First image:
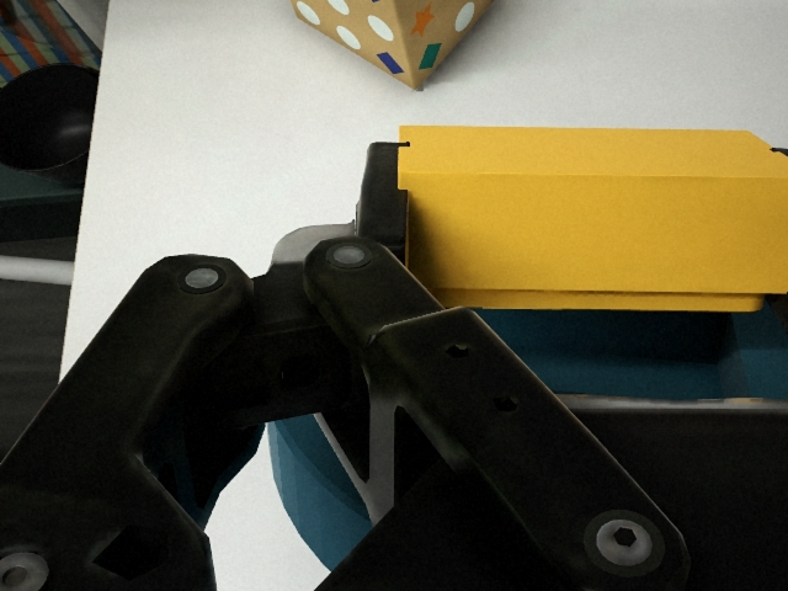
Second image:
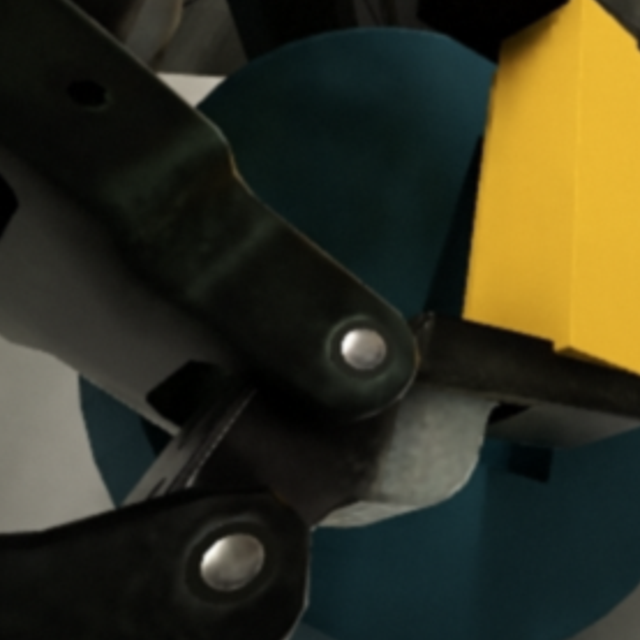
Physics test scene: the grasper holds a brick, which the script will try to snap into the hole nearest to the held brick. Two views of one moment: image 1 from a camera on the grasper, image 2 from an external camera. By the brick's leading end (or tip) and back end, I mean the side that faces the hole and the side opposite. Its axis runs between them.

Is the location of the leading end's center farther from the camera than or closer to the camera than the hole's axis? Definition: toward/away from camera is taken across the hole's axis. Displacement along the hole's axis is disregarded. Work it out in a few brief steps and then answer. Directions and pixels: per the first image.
The first image: leading end at (576, 280), hole at (571, 340)
The second image: leading end at (532, 229), hole at (510, 295)
Let g be the gap along the axis, d the offset away from the first image's camera, and s the offset to the right in the first image
s ≈ -0.4 mm
In the first image it looks 10.7 mm out along the axis: 0.82 g + 0.58 d = 10.7
In the second image it looks -8.4 mm across the axis (down is positive): 0.79 d + 0.62 s = -8.4
Solving: g = 20.3 mm, d = -10.3 mm
Answer: closer
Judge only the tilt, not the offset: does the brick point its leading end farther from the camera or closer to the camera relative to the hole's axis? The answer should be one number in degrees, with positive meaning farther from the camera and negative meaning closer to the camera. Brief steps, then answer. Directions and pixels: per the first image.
If it were straight, the brick would be seen about 59° from end-on
It's seen about 68° from end-on
Its back end leans 68 - 59 = 9° farther from the camera, so its leading end points closer to the camera
Answer: -9
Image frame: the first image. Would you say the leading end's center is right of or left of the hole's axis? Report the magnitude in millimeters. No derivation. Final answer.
0.4 mm left
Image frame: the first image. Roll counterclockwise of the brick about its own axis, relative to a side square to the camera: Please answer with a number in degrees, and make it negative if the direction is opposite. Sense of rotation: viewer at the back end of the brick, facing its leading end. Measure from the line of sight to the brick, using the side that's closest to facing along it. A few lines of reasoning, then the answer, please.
Across its leading end, its midline runs from (412, 278) to (741, 283)
Square to the camera, that would run from (415, 265) to (749, 296)
So it's rolled about 12° counterclockwise
Answer: 12
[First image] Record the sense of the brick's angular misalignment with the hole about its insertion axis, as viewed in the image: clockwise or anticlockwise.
anticlockwise
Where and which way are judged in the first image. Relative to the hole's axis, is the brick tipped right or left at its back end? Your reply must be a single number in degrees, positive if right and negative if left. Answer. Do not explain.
-1
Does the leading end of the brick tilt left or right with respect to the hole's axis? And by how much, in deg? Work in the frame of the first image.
1° right
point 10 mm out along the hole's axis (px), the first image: (576, 298)
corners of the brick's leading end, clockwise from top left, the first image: (411, 251), (717, 256), (768, 313), (412, 308)
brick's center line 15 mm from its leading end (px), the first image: (584, 199)
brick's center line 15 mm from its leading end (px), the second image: (599, 202)
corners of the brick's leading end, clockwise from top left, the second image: (492, 64), (585, 133), (577, 409), (454, 374)
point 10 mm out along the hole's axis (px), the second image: (541, 278)
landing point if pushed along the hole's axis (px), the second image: (467, 269)
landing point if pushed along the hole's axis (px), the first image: (565, 371)
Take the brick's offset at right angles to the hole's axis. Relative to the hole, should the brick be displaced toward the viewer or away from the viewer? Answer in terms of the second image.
Away from the viewer
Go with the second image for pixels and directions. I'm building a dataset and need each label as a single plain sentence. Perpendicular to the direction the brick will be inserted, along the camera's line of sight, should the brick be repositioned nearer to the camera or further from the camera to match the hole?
It should be repositioned further from the camera.
